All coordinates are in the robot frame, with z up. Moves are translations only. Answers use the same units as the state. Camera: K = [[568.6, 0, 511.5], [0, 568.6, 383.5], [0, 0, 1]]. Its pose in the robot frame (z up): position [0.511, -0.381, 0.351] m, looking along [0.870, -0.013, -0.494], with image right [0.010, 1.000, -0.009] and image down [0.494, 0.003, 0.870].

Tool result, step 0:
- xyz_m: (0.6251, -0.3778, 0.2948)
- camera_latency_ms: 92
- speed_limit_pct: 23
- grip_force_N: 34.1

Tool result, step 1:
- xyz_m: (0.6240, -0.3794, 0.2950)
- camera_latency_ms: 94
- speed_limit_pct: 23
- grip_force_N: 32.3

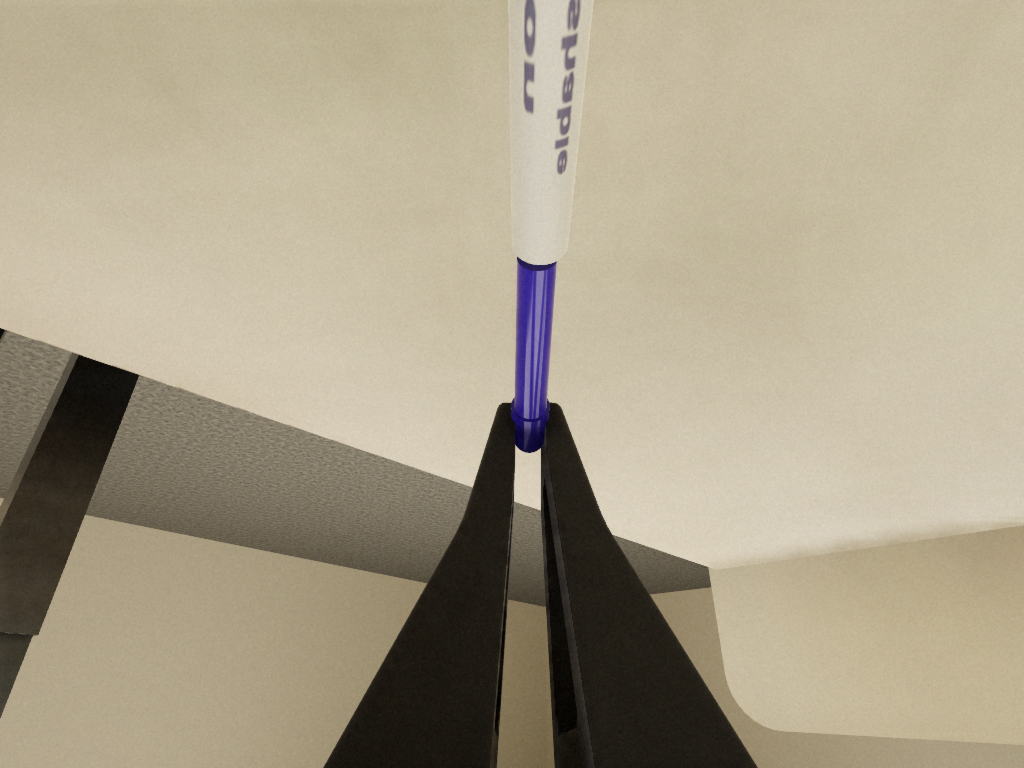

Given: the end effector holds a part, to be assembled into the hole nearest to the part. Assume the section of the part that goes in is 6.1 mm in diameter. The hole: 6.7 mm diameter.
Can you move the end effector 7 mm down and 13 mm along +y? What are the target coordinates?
(0.6240, -0.3664, 0.2880)
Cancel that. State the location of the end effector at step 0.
(0.6251, -0.3778, 0.2948)
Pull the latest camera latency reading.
94 ms
